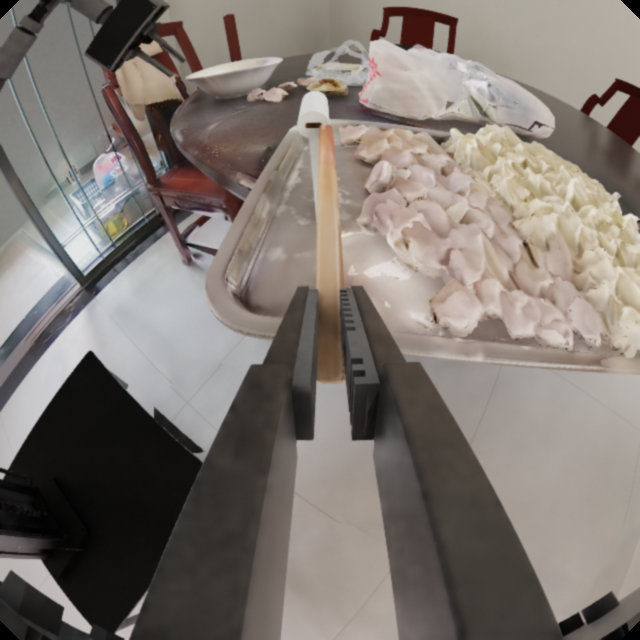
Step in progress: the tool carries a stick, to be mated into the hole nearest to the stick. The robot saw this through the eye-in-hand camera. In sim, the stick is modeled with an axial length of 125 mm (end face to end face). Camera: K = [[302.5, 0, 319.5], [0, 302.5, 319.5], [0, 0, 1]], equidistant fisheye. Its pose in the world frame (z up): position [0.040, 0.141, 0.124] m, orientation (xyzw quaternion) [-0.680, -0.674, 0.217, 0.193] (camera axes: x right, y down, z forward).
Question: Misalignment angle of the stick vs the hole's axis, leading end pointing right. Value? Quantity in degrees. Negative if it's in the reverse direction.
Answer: 0

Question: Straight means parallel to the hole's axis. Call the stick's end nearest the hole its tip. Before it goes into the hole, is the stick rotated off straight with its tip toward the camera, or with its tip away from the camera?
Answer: It's rotated with its tip toward the camera.

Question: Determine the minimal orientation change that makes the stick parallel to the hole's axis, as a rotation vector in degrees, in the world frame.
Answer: [0, -12, 0]

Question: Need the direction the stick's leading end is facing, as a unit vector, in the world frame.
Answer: [-0.98, 0.00, 0.20]

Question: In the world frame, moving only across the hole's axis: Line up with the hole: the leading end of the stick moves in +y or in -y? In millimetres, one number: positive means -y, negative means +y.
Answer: 6.3

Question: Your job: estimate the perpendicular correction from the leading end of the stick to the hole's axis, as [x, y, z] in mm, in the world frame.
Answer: [0.0, -6.3, 0.0]

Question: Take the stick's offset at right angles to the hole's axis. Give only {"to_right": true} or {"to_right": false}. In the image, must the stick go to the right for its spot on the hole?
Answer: {"to_right": false}

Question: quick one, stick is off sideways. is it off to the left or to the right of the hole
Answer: to the right

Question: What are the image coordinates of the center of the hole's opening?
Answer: (313, 125)

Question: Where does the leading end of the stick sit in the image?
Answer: (325, 126)

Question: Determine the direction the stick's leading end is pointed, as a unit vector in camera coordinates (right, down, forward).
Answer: [0.00, -0.93, 0.38]

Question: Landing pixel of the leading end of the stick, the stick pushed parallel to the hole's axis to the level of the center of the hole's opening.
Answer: (325, 125)
